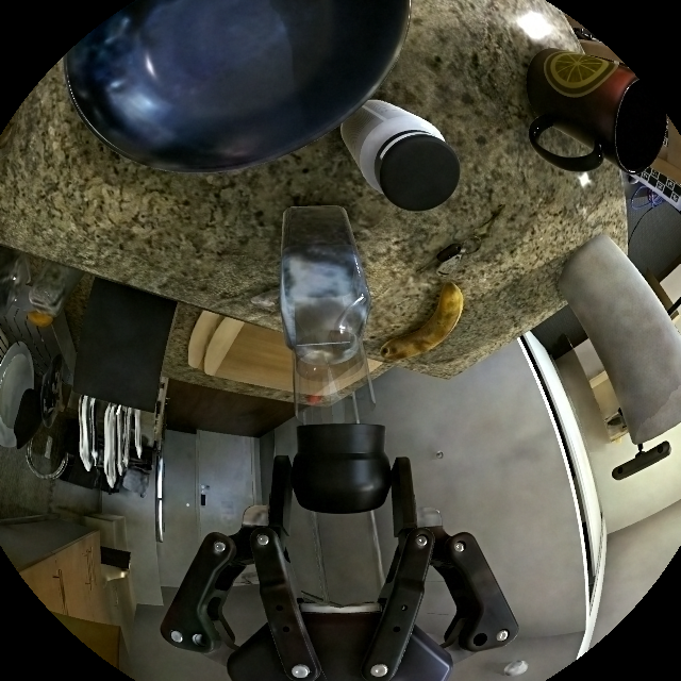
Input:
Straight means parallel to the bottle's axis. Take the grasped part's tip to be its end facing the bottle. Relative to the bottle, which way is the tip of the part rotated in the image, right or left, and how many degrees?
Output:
Right, 7 degrees

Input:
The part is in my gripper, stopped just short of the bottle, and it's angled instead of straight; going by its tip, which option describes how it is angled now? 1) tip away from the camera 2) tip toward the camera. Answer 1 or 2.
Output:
2

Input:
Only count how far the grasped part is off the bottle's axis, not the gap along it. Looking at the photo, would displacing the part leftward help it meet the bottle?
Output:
Yes

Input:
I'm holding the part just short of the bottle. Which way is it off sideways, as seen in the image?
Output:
Right.

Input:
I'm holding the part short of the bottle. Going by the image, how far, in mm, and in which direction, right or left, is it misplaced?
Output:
1.7 mm, right
